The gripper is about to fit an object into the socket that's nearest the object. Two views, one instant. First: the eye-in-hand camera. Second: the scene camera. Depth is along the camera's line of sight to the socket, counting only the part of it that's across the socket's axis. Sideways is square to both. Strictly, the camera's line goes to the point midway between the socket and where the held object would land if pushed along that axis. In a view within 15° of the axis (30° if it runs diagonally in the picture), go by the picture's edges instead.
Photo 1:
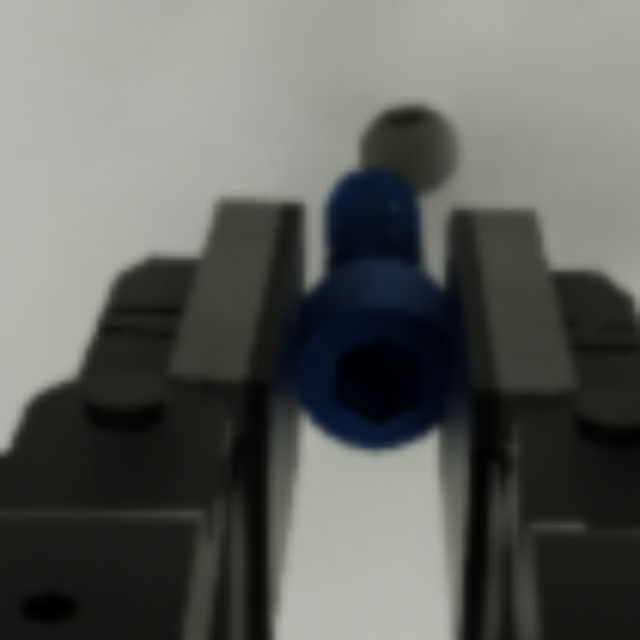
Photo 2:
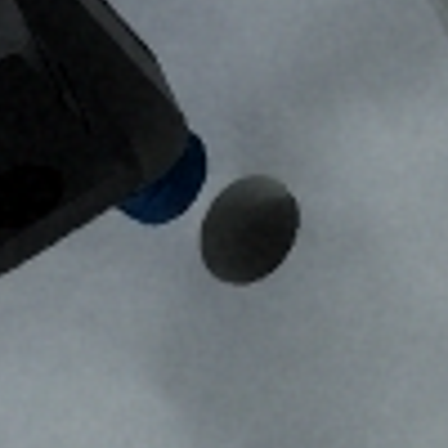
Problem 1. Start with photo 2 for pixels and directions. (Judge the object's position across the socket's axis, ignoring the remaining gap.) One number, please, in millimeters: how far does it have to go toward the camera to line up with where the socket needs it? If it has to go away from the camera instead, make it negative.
+4.2 mm
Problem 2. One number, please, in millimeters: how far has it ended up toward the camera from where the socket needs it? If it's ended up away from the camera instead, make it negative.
-4.2 mm
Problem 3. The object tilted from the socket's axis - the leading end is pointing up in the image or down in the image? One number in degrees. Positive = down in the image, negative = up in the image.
3.5
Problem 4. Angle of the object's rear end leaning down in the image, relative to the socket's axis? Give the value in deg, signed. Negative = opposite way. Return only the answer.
-3.5
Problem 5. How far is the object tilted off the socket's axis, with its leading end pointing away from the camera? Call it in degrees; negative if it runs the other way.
-1.9
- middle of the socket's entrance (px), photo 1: (410, 152)
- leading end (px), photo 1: (372, 207)
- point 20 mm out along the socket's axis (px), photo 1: (430, 267)
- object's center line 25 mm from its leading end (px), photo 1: (376, 355)
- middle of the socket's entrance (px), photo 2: (248, 229)
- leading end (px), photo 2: (166, 177)
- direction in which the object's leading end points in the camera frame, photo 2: [0.46, 0.38, 0.80]
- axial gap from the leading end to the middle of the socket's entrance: 6.9 mm
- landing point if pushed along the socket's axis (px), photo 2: (213, 206)
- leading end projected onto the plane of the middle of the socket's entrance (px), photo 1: (367, 169)
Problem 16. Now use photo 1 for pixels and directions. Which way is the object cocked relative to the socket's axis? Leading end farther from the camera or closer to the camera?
farther
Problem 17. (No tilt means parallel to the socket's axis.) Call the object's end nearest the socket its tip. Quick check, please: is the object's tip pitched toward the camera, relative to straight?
No
